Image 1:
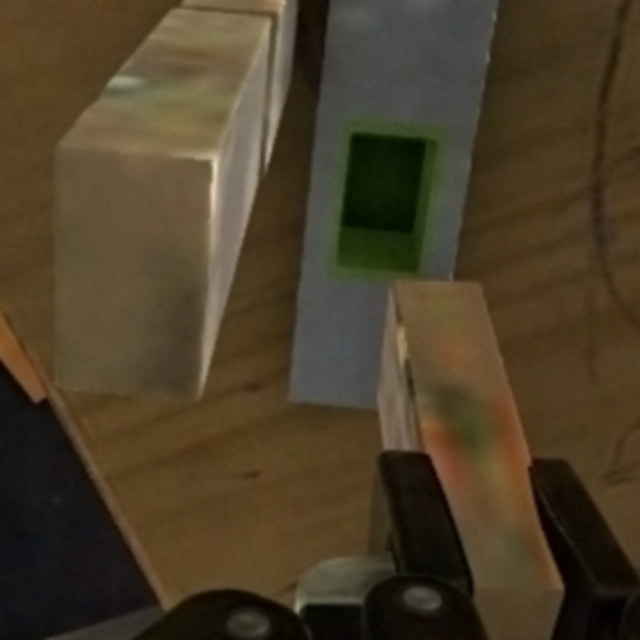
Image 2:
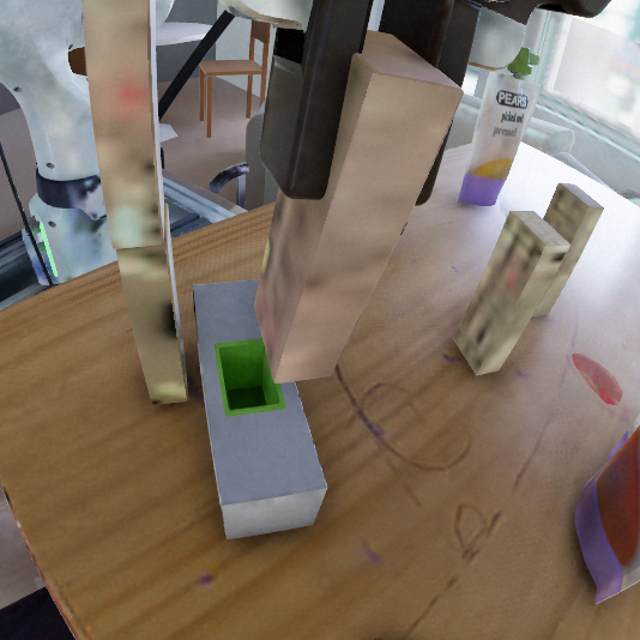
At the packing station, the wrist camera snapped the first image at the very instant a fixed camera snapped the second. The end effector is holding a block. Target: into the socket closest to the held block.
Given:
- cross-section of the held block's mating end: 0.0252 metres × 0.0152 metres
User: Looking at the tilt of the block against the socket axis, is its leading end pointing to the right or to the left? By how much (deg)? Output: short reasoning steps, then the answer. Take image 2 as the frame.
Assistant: Leading end at (290, 339)
50 mm back along its center line: (343, 179)
If it were straight, that would be at (313, 158)
The difference has a component of 28.1 px to the right
At about 5.37 px/mm, that's 28.1 / 5.37 = 5.2 mm
Its back end leans asin(5.2 / 50) = 6° that way, so its leading end points to the left
So: Left, 6°
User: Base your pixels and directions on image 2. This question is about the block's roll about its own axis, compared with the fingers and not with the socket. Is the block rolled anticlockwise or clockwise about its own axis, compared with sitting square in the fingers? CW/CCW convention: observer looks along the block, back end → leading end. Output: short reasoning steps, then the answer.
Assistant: Across its leading end, its midline runs from (262, 342) to (317, 336)
Square in the fingers, that would run from (262, 342) to (317, 337)
So it's rolled about 2° anticlockwise
So: Anticlockwise
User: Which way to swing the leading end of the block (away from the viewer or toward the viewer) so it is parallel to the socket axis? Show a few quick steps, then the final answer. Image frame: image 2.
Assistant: Leading end at (290, 339)
50 mm back along its center line: (343, 179)
If it were straight, that would be at (313, 158)
The difference has a component of 14.4 px toward the viewer
At about 2.22 px/mm, that's 14.4 / 2.22 = 6.5 mm
Its back end leans asin(6.5 / 50) = 7° that way, so its leading end points away from the viewer
So: Toward
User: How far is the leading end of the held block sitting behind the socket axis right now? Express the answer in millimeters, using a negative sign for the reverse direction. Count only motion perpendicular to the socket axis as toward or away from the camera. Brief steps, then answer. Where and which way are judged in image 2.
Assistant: Image 2: leading end at (290, 339), socket at (247, 374)
Image 1: leading end at (426, 342), socket at (385, 204)
Let g be the gap along the axis, d the offset away from image 2's camera, and s the offset to the right in image 2
s ≈ 11.7 mm
In image 2 it looks 9.2 mm out along the axis: 0.62 g + 0.78 d - 0.05 s = 9.2
In image 1 it looks 24.1 mm out along the axis: 0.29 g - 0.86 d + 0.42 s = 24.1
Solving: g = 30.8 mm, d = -11.9 mm
So: -11.9
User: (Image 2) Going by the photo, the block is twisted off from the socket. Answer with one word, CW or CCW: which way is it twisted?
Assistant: CCW
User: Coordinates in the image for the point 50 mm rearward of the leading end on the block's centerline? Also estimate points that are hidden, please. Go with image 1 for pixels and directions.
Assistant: (461, 531)
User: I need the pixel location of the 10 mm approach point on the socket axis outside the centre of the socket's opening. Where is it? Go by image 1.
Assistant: (386, 220)
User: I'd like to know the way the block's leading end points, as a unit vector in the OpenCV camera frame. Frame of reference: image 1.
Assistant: [0.03, -0.61, 0.79]
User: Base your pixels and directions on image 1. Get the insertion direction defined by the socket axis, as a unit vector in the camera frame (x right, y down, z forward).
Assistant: [0.09, -0.48, 0.87]
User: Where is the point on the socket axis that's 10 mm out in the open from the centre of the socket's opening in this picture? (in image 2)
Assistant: (248, 354)
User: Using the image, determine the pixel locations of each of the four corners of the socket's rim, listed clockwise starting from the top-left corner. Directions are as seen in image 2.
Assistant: (218, 347), (264, 342), (280, 403), (229, 410)
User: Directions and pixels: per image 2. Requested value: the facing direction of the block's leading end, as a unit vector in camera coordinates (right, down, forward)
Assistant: [-0.19, 0.64, 0.74]
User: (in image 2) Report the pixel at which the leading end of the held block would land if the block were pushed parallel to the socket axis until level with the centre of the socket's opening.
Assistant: (282, 406)
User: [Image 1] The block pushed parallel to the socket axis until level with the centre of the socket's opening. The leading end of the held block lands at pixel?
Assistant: (418, 280)
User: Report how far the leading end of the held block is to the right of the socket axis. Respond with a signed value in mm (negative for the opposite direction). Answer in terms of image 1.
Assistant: 4.7
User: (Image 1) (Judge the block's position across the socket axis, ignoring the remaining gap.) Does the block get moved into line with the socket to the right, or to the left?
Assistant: left
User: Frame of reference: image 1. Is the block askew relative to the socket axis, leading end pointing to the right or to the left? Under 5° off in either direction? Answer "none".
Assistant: none
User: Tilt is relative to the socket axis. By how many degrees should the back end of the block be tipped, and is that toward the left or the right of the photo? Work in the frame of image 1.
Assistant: 2°, toward the left.
